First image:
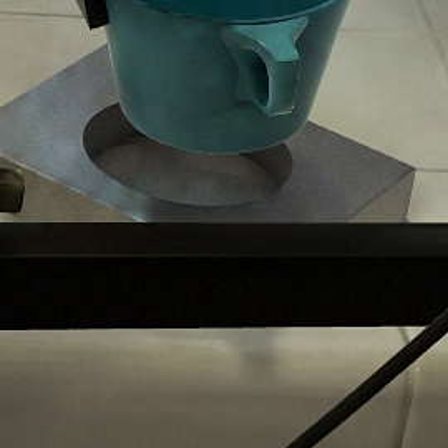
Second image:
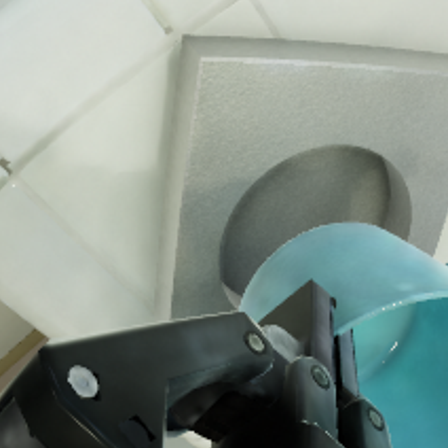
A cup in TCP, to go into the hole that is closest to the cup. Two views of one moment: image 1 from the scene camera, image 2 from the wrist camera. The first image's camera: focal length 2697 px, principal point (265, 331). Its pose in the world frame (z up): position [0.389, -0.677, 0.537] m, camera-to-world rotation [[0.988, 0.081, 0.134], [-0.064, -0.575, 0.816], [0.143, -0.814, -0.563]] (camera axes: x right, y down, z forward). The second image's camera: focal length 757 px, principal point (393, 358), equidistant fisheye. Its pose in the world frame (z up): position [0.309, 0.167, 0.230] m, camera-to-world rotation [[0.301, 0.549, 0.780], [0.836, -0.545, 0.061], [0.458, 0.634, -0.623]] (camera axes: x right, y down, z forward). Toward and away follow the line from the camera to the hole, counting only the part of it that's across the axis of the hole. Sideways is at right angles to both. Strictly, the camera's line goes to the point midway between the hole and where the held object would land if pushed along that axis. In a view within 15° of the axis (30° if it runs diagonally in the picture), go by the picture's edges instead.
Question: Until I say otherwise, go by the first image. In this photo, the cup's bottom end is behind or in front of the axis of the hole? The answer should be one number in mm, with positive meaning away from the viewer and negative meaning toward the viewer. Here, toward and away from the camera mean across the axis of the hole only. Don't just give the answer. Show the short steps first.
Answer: The first image: leading end at (214, 109), hole at (188, 149)
The second image: leading end at (329, 309), hole at (320, 244)
Let g be the gap along the axis, d the offset away from the first image's camera, and s the offset to the right in the first image
s ≈ 7.3 mm
In the first image it looks 15.9 mm out along the axis: 0.86 g + 0.51 d = 15.9
In the second image it looks -10.7 mm across the axis (right is positive): 0.98 d - 0.21 s = -10.7
Solving: g = 24.0 mm, d = -9.4 mm
Answer: -9.4
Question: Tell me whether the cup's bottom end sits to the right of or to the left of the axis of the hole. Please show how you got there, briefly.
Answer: Leading end at (214, 109), hole at (188, 149)
Gap along the axis ≈ 24.1 mm
Pushed straight in, it lands at (205, 165)
Its miss has a component of 19.7 px to the right
Scale that way ≈ 2.69 px/mm
Offset = 19.7 / 2.69 = 7.3 mm
Answer: Right
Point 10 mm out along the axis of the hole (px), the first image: (191, 126)
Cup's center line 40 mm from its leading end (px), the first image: (219, 12)
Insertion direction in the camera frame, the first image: [-0.14, 0.81, 0.56]
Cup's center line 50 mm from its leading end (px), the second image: (390, 400)
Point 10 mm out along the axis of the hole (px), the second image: (331, 259)
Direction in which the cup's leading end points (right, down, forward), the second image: [-0.43, -0.59, 0.69]
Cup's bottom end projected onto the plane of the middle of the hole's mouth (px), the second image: (303, 270)
